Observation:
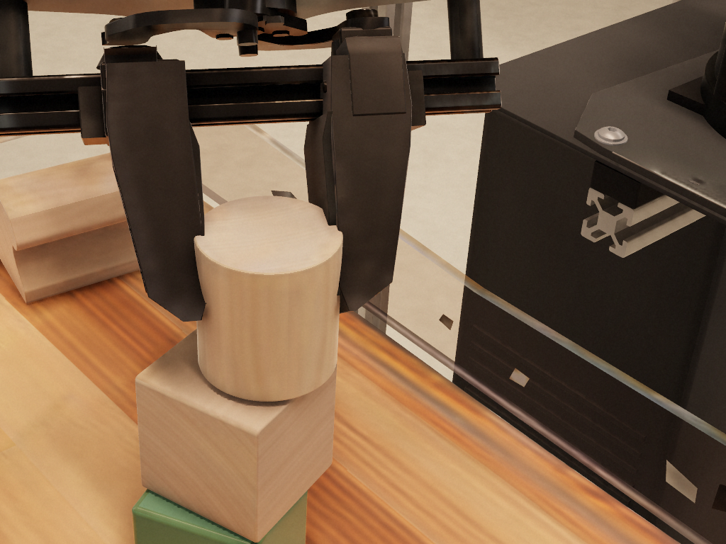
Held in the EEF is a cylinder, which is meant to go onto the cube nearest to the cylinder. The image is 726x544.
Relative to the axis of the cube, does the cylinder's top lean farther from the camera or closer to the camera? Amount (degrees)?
0 degrees

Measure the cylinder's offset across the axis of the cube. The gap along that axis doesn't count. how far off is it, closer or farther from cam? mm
farther, 1.0 mm

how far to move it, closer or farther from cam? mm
closer, 1.0 mm

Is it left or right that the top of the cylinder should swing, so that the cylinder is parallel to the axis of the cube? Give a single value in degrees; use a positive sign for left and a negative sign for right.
0

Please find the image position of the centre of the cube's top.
[237, 366]

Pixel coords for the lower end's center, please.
[267, 358]

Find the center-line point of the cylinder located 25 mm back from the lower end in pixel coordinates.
[268, 254]

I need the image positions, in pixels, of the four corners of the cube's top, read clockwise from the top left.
[132, 376], [220, 307], [339, 355], [257, 433]

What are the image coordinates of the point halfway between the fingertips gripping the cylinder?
[267, 310]

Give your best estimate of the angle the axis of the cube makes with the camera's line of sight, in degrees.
52 degrees

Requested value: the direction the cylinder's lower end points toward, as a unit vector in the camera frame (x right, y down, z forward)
[-0.05, 0.83, 0.55]

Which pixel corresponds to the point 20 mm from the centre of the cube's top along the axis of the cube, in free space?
[237, 283]

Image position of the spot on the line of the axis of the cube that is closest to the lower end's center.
[237, 361]

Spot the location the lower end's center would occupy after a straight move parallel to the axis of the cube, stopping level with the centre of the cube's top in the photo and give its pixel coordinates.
[267, 362]

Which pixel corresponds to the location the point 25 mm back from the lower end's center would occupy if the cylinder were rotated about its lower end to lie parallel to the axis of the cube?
[269, 253]
